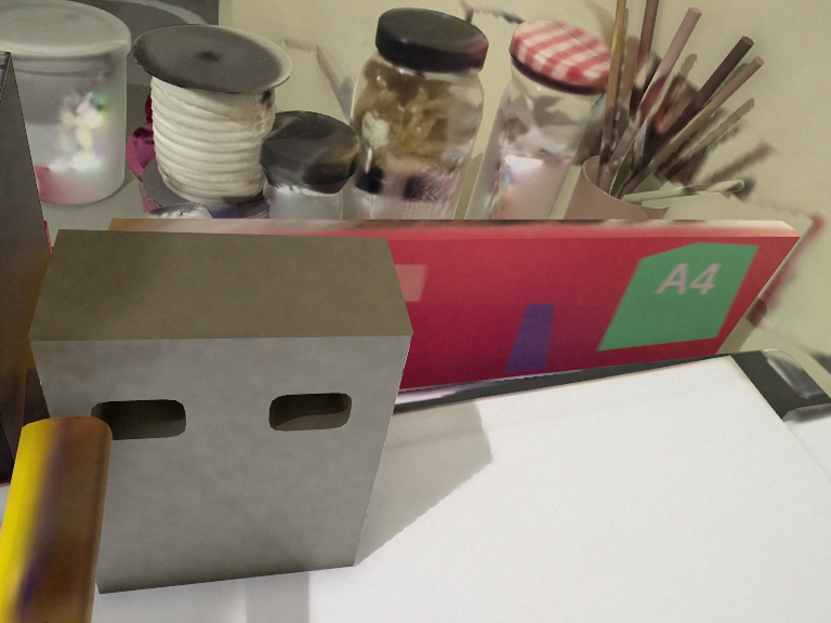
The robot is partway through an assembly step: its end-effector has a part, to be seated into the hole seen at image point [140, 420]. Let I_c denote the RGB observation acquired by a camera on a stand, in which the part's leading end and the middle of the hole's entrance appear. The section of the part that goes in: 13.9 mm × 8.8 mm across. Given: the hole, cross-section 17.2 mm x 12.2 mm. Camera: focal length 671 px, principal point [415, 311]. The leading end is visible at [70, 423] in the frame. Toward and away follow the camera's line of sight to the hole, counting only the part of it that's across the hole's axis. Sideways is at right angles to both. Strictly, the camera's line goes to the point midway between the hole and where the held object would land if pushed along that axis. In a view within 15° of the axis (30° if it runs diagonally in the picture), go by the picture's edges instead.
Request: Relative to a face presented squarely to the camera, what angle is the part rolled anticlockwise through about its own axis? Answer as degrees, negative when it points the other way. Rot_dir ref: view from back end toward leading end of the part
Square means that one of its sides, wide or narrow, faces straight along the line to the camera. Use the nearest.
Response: 16
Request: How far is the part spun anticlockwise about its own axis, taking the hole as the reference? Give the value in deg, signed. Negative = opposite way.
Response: 3
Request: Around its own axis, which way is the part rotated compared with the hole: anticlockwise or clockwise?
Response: Anticlockwise
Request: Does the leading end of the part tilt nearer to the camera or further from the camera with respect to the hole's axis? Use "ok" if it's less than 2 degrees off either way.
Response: Nearer
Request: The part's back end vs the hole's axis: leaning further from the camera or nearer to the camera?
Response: Further
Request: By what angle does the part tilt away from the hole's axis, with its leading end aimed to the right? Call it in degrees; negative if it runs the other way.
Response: -1
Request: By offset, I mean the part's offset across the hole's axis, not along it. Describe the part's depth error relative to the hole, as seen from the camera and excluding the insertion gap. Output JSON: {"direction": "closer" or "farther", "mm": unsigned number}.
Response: {"direction": "closer", "mm": 6.3}
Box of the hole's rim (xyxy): [88, 398, 187, 441]
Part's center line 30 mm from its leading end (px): [42, 598]
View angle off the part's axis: 60 degrees
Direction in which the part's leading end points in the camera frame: [-0.17, -0.78, 0.60]
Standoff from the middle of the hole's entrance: 6.7 mm
